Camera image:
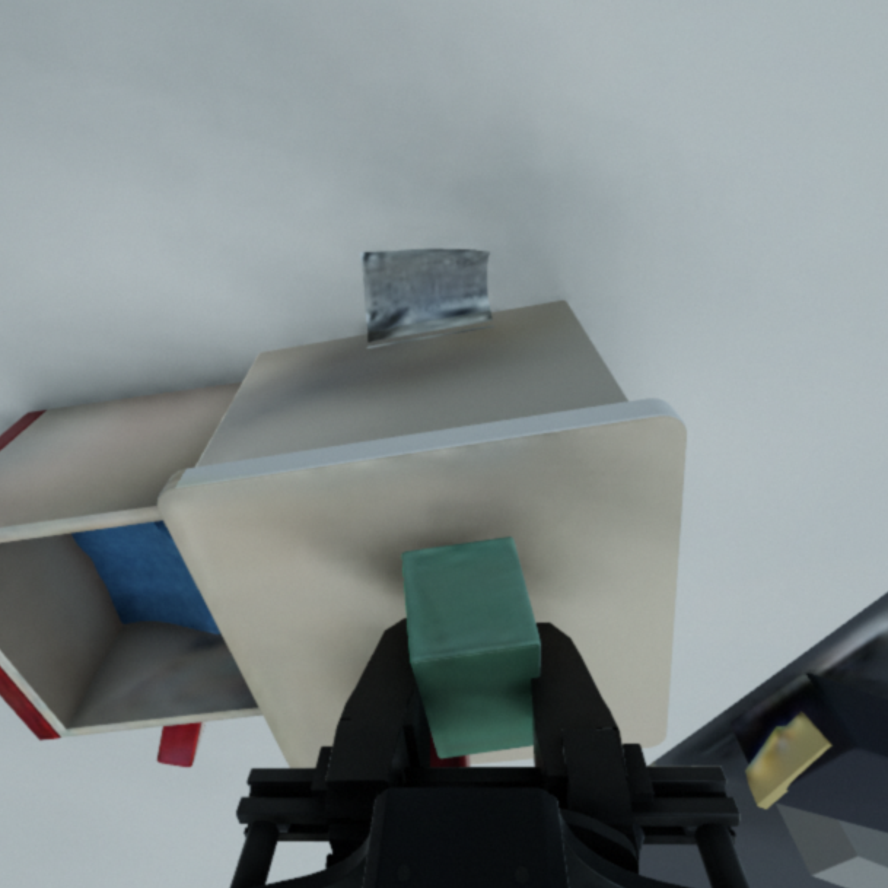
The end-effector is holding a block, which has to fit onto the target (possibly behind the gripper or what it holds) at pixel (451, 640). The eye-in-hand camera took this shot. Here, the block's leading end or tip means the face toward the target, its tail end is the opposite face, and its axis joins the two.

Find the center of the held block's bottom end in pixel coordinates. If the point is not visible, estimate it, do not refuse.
[465, 603]

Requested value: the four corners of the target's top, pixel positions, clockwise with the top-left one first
[140, 486], [702, 410], [665, 747], [296, 782]

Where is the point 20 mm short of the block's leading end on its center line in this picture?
[475, 669]

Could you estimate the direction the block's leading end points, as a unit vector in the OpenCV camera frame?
[-0.09, -0.65, 0.76]

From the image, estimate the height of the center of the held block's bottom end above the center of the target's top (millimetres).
9.2

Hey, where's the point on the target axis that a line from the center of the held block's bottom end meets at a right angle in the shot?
[452, 664]

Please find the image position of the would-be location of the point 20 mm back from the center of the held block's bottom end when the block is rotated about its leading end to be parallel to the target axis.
[469, 662]

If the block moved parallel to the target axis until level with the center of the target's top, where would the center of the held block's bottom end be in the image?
[463, 580]

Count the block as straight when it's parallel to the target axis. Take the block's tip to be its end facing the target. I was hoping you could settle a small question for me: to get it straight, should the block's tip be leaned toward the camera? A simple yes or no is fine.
No

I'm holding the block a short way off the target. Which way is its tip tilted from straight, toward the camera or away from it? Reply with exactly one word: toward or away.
toward

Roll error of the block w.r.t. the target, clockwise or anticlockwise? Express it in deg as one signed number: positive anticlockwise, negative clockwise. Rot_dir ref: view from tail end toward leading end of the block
-2

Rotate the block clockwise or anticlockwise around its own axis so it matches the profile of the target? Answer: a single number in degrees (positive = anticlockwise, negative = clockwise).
2

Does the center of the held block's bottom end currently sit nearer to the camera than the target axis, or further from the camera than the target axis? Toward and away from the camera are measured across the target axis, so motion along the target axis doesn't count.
nearer

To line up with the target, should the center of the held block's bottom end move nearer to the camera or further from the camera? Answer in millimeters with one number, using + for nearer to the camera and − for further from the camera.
-27.7

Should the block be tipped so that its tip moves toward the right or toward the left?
Its tip should move toward the right.

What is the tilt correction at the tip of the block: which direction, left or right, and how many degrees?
Right, 4°
